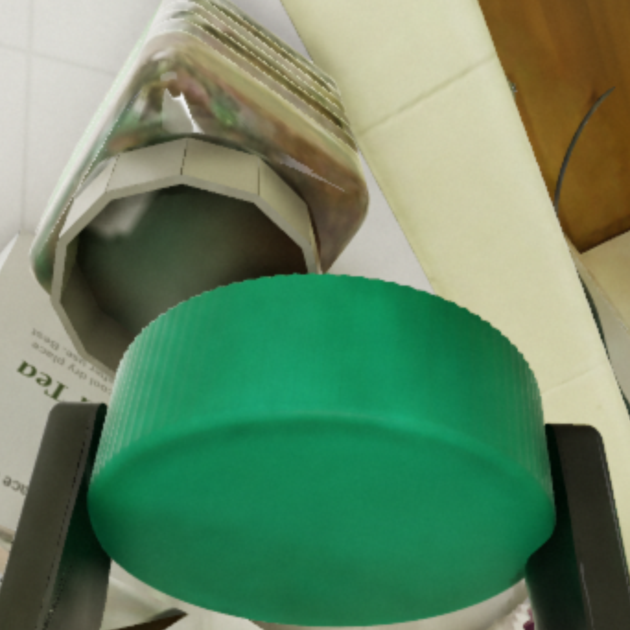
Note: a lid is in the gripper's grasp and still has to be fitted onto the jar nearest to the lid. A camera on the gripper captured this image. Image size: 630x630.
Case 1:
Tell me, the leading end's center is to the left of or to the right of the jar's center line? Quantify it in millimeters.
right, 25.5 mm
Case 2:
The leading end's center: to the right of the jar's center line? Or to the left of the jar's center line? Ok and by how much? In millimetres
right, 25.5 mm
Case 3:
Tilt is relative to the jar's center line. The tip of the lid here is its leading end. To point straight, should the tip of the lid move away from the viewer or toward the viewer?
away
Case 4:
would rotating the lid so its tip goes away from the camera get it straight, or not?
yes
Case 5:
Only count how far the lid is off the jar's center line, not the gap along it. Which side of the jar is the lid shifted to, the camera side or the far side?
The camera side, 10.6 mm.
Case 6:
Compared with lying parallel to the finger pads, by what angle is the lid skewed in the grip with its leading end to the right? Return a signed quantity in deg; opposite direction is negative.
0.1
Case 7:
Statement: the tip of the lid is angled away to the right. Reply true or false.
true
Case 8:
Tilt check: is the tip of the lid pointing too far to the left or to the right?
right
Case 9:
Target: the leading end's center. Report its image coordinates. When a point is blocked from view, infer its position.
[325, 423]
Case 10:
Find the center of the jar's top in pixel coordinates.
[189, 302]
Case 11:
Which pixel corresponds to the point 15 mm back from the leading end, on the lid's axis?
[320, 507]
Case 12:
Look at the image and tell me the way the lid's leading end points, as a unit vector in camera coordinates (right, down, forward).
[0.06, -0.78, 0.63]
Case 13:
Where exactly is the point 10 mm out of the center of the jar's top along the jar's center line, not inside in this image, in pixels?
[186, 329]
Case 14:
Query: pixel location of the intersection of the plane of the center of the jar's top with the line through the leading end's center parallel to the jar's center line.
[308, 264]
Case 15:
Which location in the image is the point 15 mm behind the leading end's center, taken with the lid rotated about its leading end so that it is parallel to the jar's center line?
[332, 495]
